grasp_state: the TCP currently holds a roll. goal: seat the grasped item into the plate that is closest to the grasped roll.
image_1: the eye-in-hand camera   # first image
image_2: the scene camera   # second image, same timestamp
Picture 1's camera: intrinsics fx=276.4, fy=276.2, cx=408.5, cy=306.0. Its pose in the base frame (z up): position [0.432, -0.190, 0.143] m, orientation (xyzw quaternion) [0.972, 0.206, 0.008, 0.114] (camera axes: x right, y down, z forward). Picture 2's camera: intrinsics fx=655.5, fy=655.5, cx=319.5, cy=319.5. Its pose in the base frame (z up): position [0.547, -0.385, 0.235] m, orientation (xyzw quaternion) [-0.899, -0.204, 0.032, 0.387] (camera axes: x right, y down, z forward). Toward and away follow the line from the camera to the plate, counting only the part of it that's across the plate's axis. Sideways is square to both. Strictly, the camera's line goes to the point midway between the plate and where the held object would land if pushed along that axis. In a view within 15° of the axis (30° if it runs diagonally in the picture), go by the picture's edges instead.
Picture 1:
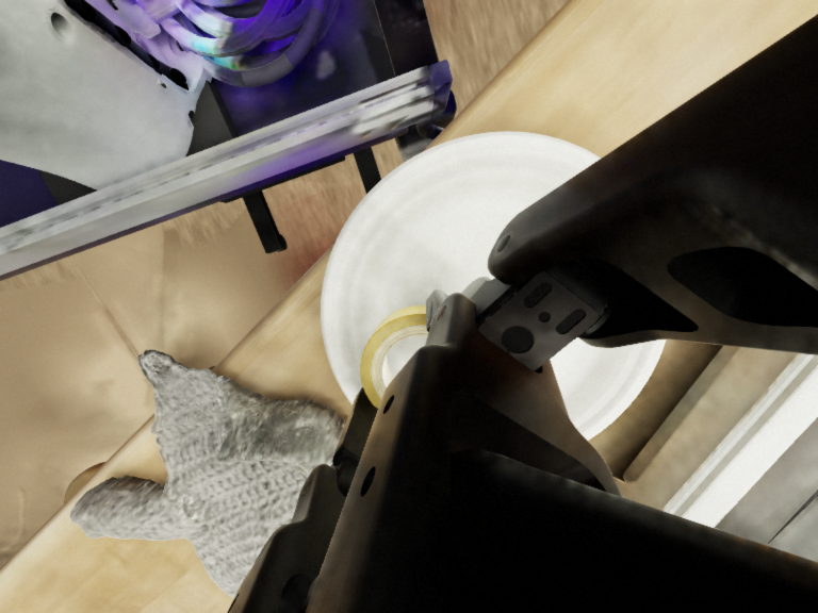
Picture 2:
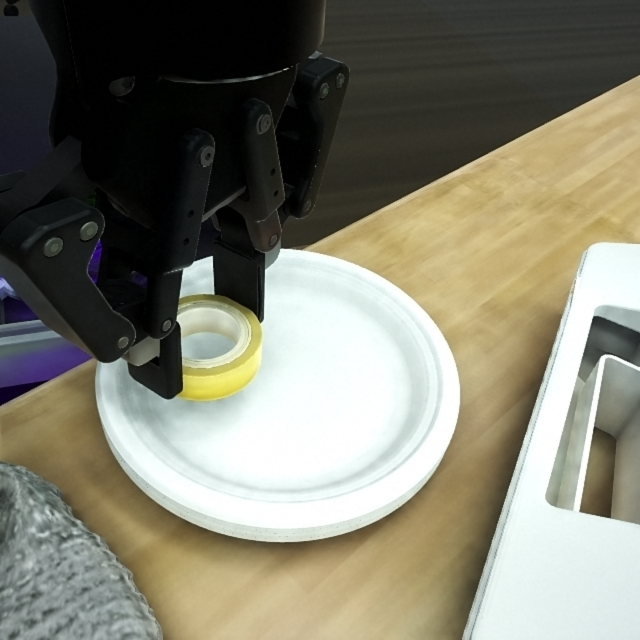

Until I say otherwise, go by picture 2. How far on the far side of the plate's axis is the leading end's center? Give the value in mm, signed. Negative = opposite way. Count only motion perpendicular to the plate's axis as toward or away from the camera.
-10

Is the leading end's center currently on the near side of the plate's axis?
yes

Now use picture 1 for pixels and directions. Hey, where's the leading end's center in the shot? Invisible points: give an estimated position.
[421, 357]

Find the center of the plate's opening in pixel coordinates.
[494, 326]

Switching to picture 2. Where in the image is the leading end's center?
[204, 357]

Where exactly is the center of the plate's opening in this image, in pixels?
[283, 357]

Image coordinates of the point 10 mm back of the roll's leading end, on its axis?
[204, 340]

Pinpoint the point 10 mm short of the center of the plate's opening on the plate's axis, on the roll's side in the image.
[284, 341]

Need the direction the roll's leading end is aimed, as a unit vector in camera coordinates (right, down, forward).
[-0.09, 0.72, 0.69]

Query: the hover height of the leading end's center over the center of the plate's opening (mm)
9 mm

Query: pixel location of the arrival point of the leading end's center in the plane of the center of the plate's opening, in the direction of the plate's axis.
[205, 372]

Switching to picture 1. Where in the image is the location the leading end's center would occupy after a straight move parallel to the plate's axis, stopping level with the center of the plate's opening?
[420, 349]
